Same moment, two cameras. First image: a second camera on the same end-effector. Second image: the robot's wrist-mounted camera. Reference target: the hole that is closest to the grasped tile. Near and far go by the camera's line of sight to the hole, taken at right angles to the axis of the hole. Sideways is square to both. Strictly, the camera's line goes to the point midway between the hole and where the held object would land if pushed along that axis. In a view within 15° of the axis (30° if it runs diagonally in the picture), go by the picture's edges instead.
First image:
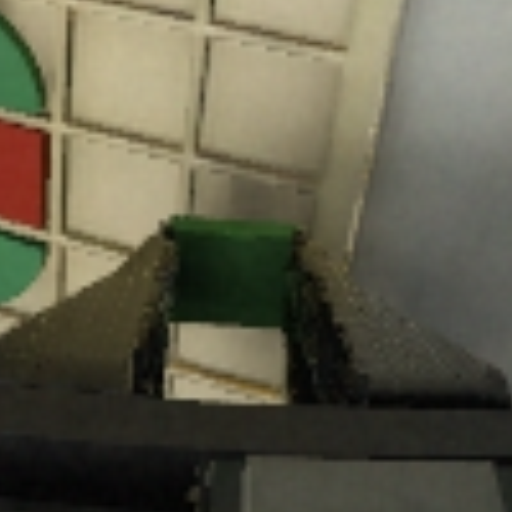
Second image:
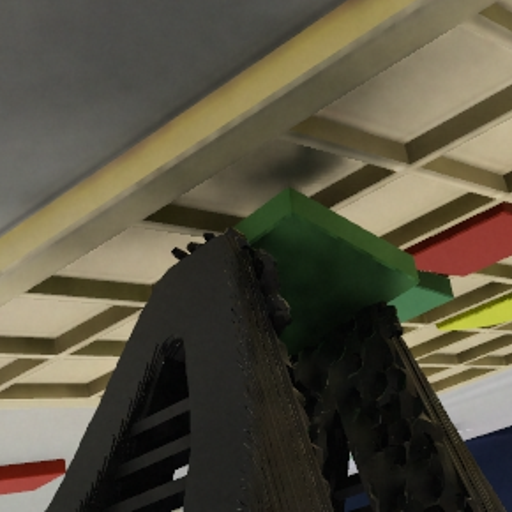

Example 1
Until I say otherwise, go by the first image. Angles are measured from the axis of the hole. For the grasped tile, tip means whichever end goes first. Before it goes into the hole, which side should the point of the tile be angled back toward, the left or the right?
It should be angled back toward the right.
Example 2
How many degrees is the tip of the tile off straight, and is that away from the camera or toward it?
2°, toward the camera
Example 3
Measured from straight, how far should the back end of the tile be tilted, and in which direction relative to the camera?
2°, toward the camera
